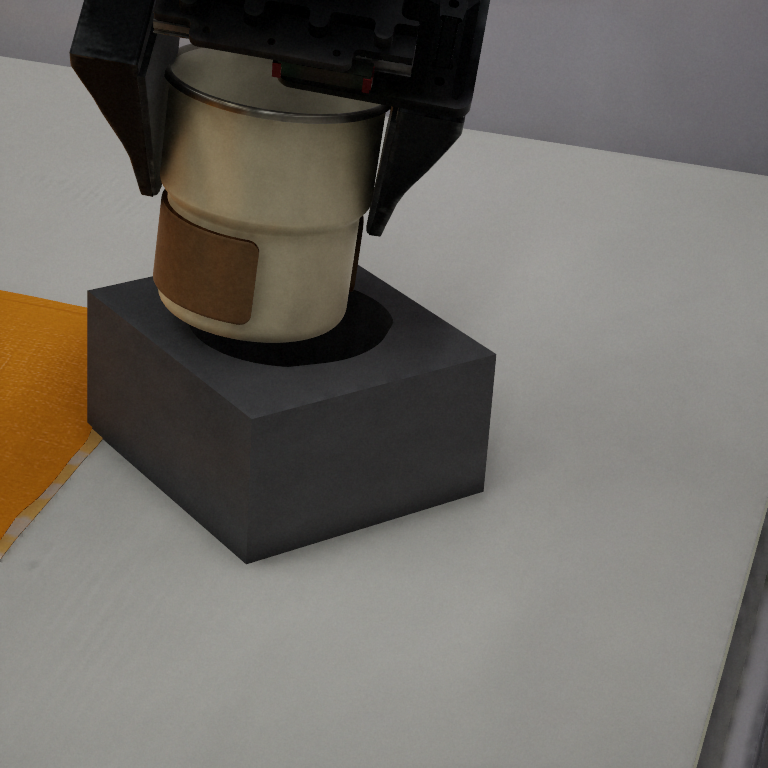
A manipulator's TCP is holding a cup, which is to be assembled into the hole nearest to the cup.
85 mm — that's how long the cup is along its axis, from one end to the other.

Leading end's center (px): [250, 307]
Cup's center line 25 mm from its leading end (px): [259, 241]
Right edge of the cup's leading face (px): [339, 318]
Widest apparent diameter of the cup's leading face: 179 px
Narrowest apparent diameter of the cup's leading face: 71 px
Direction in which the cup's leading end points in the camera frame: [-0.14, 0.89, 0.42]
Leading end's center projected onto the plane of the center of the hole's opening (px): [250, 319]
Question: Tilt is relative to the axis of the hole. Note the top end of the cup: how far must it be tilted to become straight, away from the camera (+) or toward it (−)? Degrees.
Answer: -2°
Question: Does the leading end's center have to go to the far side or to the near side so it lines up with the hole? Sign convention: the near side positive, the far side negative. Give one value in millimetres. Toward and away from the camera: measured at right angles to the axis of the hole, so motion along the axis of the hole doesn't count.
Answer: -0.6
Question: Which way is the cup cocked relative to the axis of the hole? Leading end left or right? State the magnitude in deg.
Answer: Left, 5°
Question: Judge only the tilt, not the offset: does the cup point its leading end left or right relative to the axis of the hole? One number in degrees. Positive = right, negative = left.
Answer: -5
